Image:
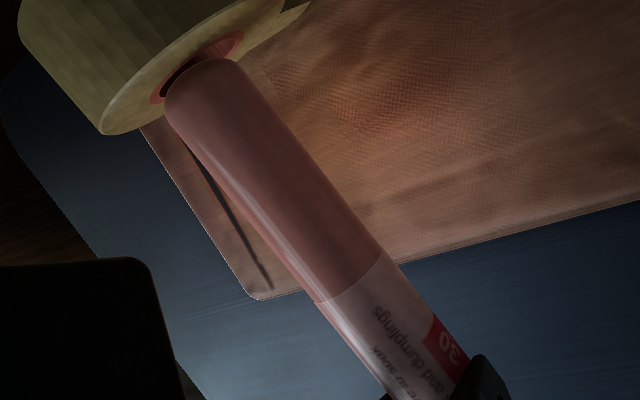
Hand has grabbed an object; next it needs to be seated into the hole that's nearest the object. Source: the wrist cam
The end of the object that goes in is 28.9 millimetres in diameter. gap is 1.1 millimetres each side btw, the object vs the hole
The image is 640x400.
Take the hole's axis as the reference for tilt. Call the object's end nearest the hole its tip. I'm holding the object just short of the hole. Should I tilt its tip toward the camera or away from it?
Toward the camera.

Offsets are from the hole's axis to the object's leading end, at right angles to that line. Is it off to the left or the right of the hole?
left

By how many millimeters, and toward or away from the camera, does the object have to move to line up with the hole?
7.6 mm away from the camera.
